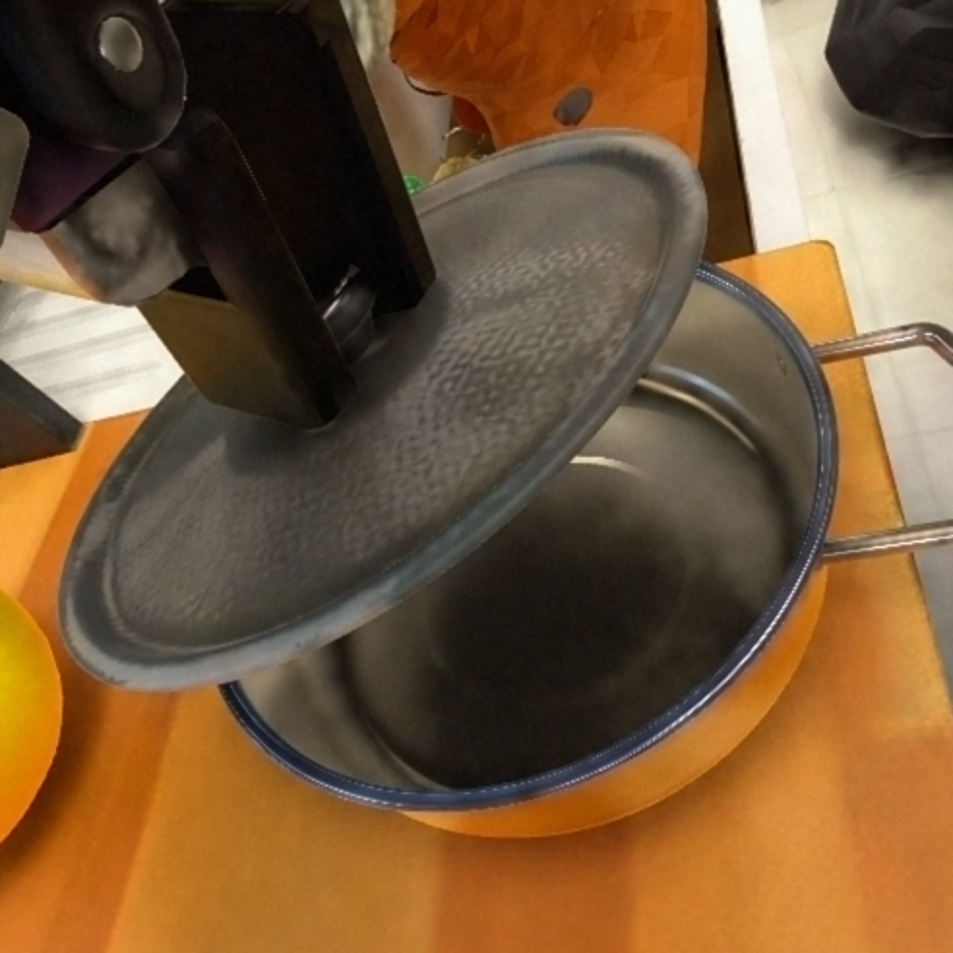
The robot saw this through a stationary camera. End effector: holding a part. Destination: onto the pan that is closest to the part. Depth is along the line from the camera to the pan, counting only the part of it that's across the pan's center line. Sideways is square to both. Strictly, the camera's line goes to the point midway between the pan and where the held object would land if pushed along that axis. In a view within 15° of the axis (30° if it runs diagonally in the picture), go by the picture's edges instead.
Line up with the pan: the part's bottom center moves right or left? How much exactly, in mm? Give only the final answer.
Right, 6.5 mm
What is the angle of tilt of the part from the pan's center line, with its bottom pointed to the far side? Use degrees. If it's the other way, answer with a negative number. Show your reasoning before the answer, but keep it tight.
Bottom at (359, 374)
10 mm back along its center line: (311, 315)
If it were straight, that would be at (319, 319)
The difference has a component of 9.7 px to the far side
At about 4.32 px/mm, that's 9.7 / 4.32 = 2.2 mm
Its tail end leans asin(2.2 / 10) = 13° that way, so its bottom points to the near side
Answer: -13
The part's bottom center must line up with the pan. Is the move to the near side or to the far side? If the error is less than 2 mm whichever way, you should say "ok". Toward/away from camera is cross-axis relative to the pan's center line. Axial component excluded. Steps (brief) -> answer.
Bottom at (359, 374), pan at (483, 471)
Gap along the axis ≈ 20.5 mm
Pushed straight on, it lands at (426, 464)
Its miss has a component of 37.5 px to the far side
Scale that way ≈ 4.62 px/mm
Offset = 37.5 / 4.62 = 8.1 mm
Answer: Near side
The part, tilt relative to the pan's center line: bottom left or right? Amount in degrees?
Right, 4°
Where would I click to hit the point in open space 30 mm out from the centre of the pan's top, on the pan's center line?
(386, 323)
